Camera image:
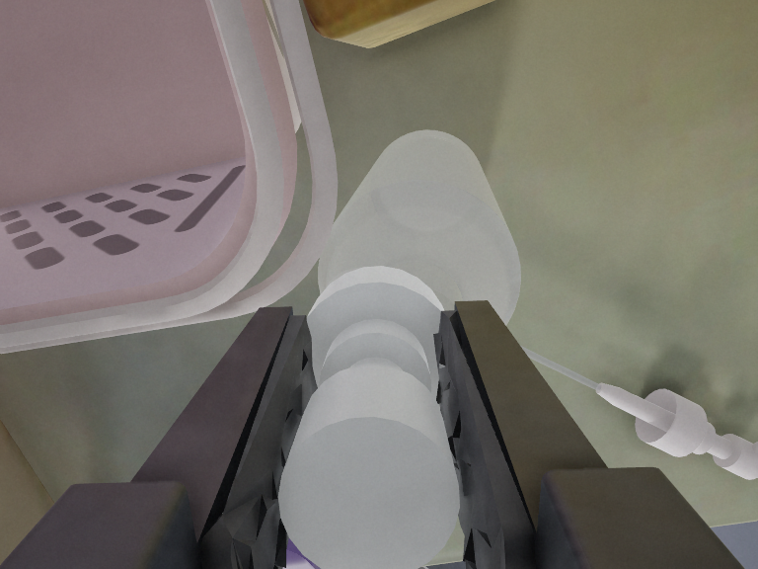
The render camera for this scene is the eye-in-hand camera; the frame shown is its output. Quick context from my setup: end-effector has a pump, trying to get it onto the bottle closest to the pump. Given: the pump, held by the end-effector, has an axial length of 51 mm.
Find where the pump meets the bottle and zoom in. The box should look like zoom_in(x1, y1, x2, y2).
zoom_in(80, 100, 540, 560)
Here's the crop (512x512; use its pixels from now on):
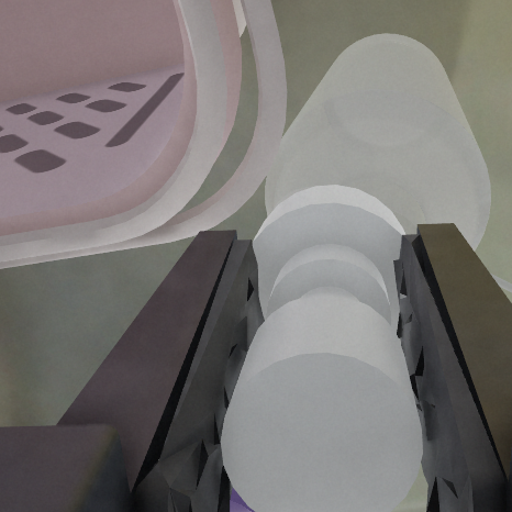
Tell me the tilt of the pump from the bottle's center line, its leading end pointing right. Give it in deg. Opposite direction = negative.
-3.3
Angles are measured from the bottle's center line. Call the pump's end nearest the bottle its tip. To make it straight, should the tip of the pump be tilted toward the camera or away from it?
The tip should be tilted 9.2° toward the camera.
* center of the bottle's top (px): (373, 227)
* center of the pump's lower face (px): (331, 261)
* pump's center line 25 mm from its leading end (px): (326, 327)
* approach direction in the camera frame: [0.10, -0.37, 0.92]
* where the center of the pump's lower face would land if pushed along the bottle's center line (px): (340, 223)
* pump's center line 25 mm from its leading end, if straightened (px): (310, 354)
